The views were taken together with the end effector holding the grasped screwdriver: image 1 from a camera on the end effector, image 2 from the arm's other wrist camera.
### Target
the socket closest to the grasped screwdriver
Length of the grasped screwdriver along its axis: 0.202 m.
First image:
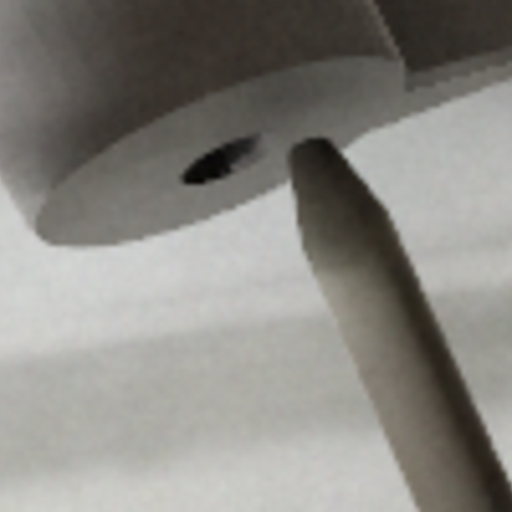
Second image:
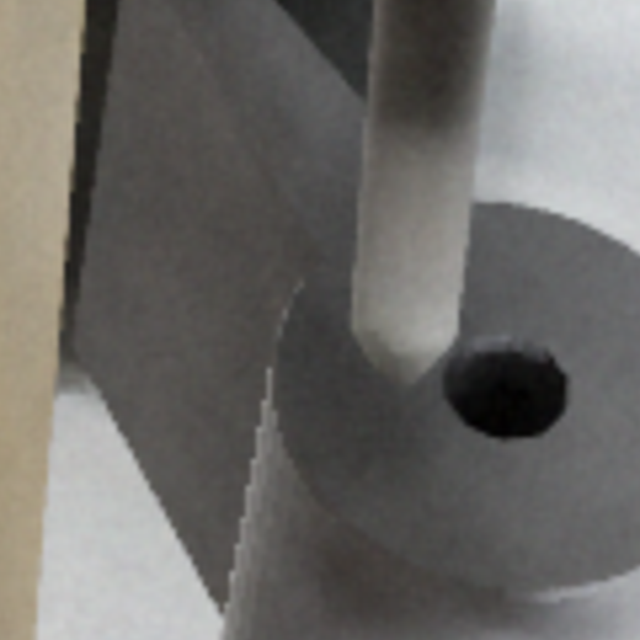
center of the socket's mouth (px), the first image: (230, 159)
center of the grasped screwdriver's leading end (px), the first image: (310, 151)
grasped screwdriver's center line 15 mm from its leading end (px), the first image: (397, 349)
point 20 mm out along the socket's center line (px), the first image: (367, 412)
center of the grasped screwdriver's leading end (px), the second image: (399, 361)
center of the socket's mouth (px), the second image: (506, 386)
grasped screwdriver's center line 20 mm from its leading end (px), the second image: (417, 213)
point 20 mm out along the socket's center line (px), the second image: (558, 163)
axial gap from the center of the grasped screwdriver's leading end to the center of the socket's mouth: 3 mm
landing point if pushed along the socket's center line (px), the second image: (393, 391)
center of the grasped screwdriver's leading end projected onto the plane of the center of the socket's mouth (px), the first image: (289, 111)
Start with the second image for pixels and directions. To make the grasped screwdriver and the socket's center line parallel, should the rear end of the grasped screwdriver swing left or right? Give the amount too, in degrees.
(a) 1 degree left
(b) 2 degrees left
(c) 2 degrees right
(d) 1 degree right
c
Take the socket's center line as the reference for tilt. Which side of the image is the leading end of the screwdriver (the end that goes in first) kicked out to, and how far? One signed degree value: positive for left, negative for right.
-2°
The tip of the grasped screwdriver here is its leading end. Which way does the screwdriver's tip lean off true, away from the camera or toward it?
Away
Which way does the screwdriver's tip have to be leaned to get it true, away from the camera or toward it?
Toward
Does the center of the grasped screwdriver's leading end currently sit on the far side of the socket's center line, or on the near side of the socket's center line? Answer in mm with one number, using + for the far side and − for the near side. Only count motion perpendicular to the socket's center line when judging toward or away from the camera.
-2
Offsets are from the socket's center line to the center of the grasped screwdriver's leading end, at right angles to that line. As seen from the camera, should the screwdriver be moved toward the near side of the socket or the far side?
far
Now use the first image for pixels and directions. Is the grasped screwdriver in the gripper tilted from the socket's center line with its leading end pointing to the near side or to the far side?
far side
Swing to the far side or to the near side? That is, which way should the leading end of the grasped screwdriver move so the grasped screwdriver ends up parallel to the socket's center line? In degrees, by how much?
15 degrees to the near side
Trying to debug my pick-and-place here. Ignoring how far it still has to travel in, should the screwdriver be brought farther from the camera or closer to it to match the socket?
Farther
